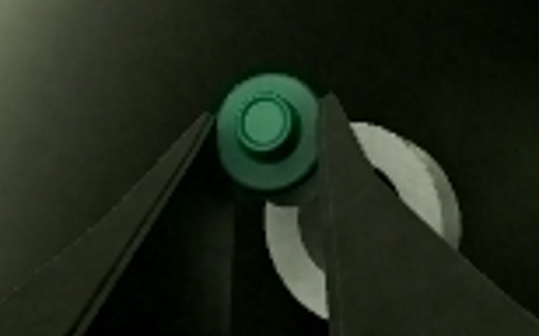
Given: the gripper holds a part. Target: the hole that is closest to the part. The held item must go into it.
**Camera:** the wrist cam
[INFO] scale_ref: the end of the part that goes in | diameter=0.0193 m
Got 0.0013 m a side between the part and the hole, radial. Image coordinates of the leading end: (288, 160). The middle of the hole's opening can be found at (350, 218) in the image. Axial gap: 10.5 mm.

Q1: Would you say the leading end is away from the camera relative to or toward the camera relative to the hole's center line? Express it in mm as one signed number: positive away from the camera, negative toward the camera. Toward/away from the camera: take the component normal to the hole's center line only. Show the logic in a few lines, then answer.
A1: Leading end at (288, 160), hole at (350, 218)
Gap along the axis ≈ 10.5 mm
Pushed straight in, it lands at (305, 163)
Its miss has a component of 48.7 px away from the camera
Scale that way ≈ 4.81 px/mm
Offset = 48.7 / 4.81 = 10.1 mm
Answer: 10.1

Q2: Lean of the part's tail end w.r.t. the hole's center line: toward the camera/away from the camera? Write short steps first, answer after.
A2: Leading end at (288, 160)
20 mm back along its center line: (271, 133)
If it were straight, that would be at (251, 152)
The difference has a component of 17.3 px toward the camera
At about 5.49 px/mm, that's 17.3 / 5.49 = 3.2 mm
Its tail end leans asin(3.2 / 20) = 9° that way, so its leading end points away from the camera
Answer: Toward

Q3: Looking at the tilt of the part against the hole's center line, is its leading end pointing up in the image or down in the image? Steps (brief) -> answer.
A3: Leading end at (288, 160)
20 mm back along its center line: (271, 133)
If it were straight, that would be at (251, 152)
The difference has a component of 20.3 px up in the image
At about 6.28 px/mm, that's 20.3 / 6.28 = 3.2 mm
Its tail end leans asin(3.2 / 20) = 9° that way, so its leading end points down in the image
Answer: Down

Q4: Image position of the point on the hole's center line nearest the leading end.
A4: (336, 219)
